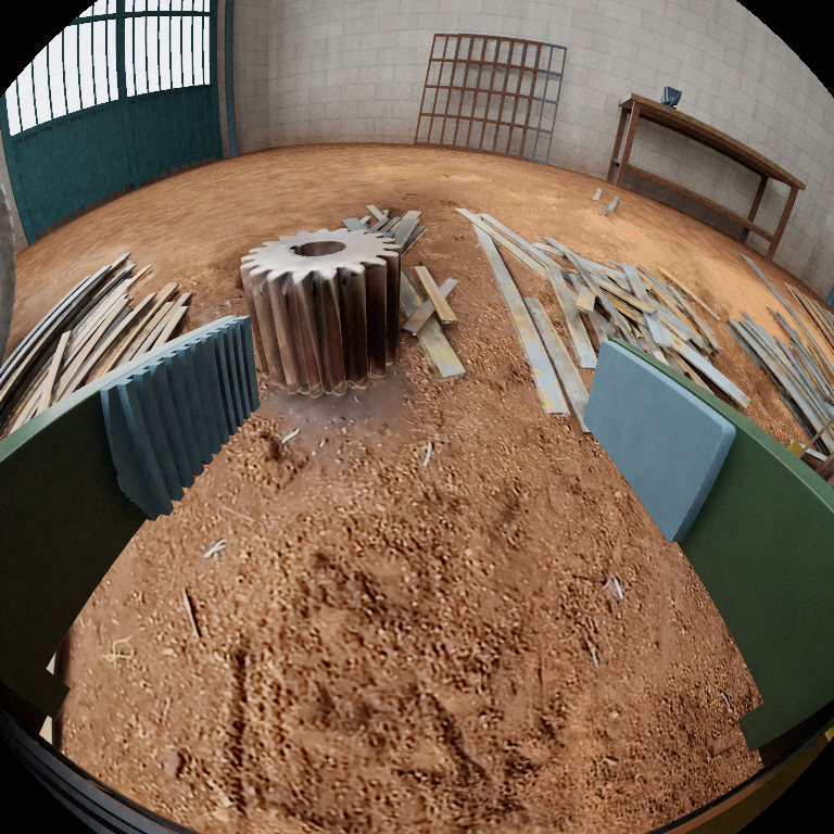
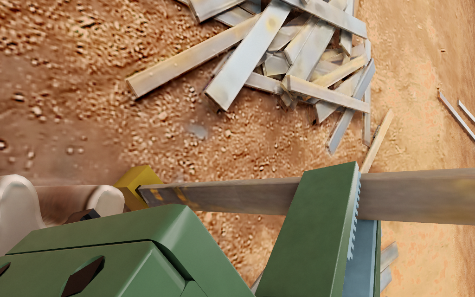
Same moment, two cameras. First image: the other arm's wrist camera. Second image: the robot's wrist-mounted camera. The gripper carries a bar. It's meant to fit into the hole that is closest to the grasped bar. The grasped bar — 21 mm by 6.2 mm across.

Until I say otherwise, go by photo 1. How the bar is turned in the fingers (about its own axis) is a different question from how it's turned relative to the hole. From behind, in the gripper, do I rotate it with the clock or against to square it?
against

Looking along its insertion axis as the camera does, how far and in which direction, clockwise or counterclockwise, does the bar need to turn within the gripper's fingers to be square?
It needs to turn 6° counterclockwise in the fingers.

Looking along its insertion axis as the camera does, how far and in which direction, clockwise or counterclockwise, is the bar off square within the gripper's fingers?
It's 6° clockwise off square in the fingers.

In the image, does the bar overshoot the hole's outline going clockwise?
Yes.

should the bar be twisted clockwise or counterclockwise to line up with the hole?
counterclockwise

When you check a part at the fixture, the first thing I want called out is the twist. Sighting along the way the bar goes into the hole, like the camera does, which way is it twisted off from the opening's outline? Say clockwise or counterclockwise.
clockwise
